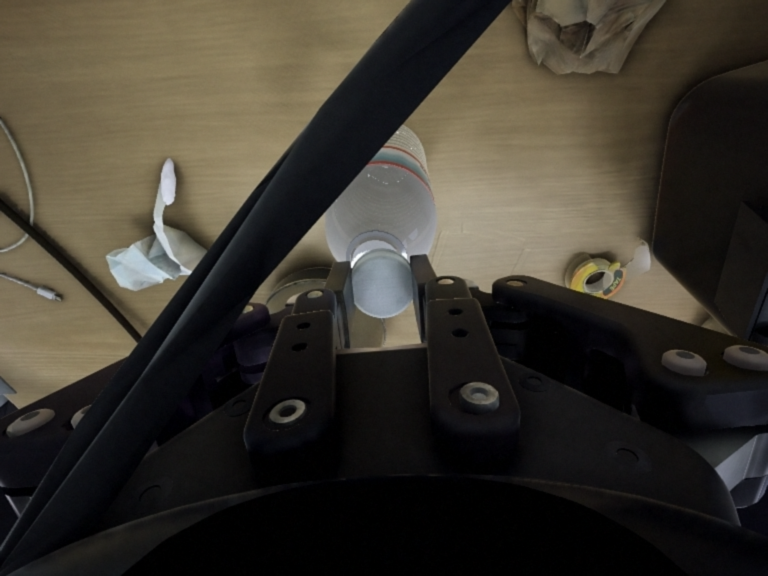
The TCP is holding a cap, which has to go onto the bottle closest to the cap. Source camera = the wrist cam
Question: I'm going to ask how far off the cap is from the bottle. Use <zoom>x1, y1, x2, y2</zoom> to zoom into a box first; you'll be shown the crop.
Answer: <zoom>340, 220, 450, 330</zoom>
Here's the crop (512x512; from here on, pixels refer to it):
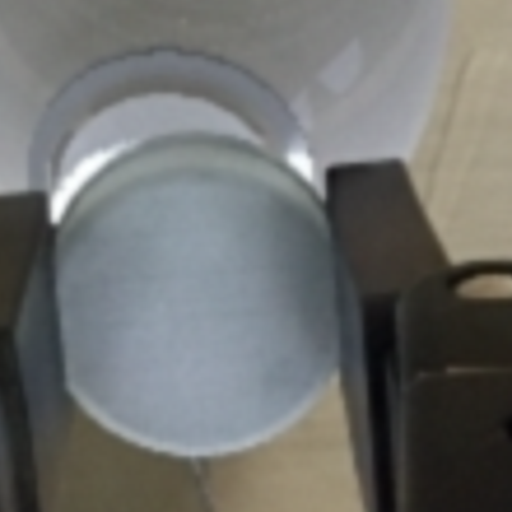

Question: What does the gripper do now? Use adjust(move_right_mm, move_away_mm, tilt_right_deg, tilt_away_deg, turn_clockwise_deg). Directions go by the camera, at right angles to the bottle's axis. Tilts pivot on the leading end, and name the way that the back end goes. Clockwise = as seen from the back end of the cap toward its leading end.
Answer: adjust(-3.5, -0.4, -2, 15, 0)
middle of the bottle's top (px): [162, 240]
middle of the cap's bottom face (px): [196, 277]
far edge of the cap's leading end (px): [182, 415]
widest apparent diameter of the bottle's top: 230 px
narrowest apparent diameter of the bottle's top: 193 px
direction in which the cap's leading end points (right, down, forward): [-0.02, -0.34, 0.94]
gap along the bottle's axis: 5.3 mm
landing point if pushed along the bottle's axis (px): [198, 247]
